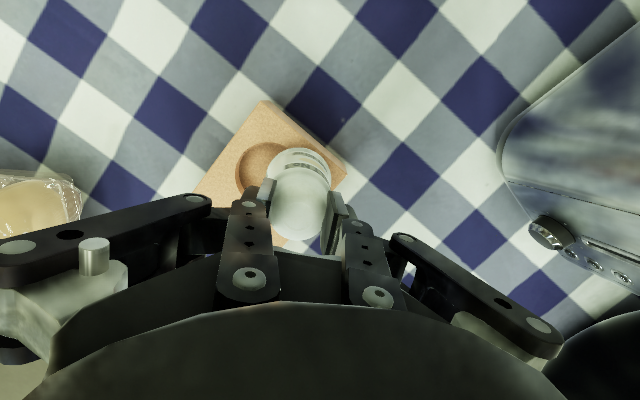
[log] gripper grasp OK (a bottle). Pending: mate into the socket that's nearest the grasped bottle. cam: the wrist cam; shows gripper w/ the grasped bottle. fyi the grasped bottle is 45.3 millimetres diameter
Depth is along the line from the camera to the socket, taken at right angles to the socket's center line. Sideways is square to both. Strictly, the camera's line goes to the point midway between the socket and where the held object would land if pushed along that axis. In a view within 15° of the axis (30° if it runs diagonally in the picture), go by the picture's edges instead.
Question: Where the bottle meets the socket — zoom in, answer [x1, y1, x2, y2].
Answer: [170, 100, 370, 300]
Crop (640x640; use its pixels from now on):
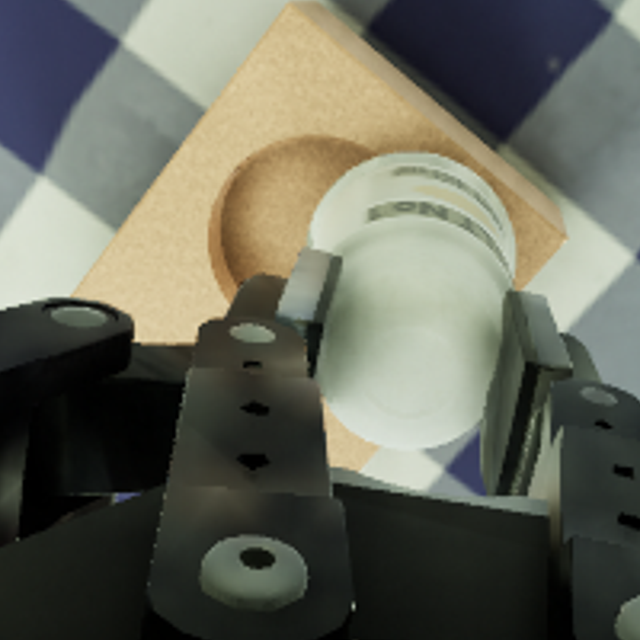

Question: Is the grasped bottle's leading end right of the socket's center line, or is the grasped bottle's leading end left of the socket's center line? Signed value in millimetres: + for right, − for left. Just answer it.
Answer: 18.3

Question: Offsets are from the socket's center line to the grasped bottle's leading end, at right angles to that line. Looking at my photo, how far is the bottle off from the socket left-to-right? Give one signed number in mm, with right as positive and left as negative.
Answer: +18.3 mm

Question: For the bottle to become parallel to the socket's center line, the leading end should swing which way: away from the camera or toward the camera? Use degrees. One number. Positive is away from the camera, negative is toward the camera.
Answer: -2

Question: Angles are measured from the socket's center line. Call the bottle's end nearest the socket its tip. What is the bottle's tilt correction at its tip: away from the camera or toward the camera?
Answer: The tip needs 2° toward the camera.

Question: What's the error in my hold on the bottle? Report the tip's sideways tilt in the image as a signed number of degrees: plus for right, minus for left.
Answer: -4°

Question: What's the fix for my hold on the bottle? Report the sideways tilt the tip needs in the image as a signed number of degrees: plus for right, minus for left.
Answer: 4°
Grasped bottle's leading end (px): [411, 255]
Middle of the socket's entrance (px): [320, 248]
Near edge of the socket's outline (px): [369, 148]
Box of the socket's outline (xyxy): [208, 135, 433, 354]
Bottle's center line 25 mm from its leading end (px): [411, 286]
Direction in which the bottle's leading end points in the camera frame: [-0.06, -0.31, 0.95]
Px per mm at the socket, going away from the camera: 4.3
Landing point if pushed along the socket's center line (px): [412, 252]
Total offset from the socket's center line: 20.4 mm
